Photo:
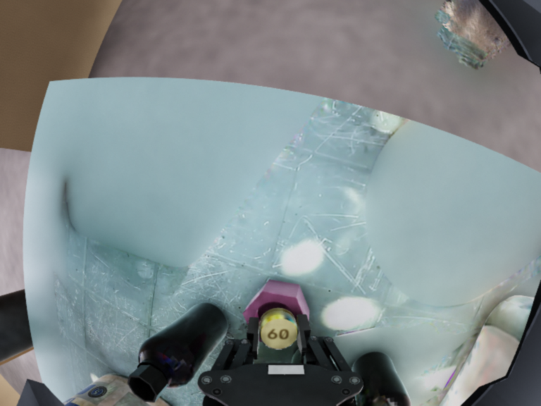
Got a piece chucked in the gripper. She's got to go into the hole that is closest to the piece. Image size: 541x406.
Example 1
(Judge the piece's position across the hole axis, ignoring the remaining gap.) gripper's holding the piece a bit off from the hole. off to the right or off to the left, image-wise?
to the right

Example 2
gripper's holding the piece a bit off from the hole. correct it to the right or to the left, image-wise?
to the left

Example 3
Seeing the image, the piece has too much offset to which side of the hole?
The right

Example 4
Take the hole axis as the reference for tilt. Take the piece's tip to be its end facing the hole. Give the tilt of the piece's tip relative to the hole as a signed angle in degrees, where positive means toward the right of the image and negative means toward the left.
-9.7°

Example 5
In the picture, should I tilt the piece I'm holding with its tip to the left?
No

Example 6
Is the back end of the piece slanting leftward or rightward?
It slants rightward.
